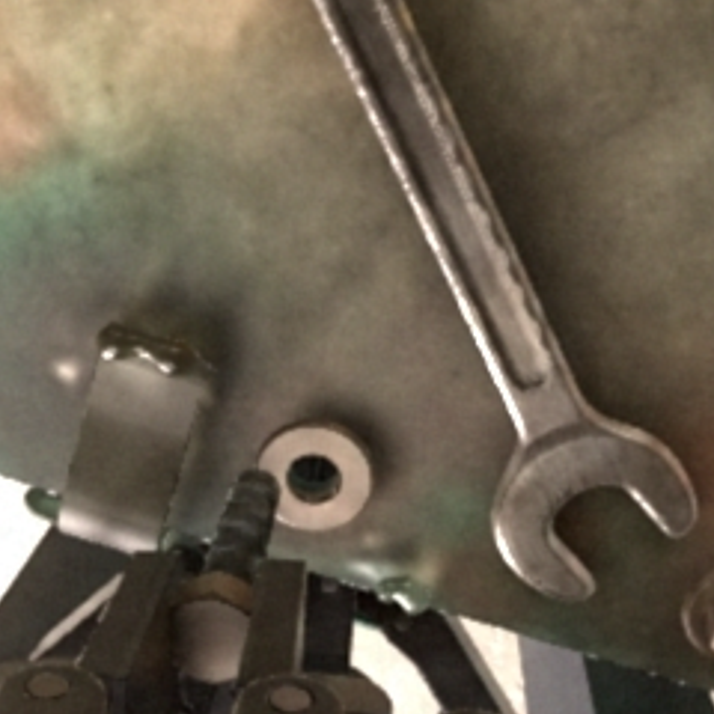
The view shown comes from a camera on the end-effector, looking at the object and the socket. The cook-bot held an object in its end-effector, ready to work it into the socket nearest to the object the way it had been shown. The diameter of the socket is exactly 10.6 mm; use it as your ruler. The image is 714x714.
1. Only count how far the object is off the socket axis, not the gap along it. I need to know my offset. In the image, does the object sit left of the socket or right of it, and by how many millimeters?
Left of it, 9.8 mm
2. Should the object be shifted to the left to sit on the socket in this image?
No
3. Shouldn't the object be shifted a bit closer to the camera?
No
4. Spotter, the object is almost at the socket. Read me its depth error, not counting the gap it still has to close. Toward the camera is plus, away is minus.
+1.8 mm
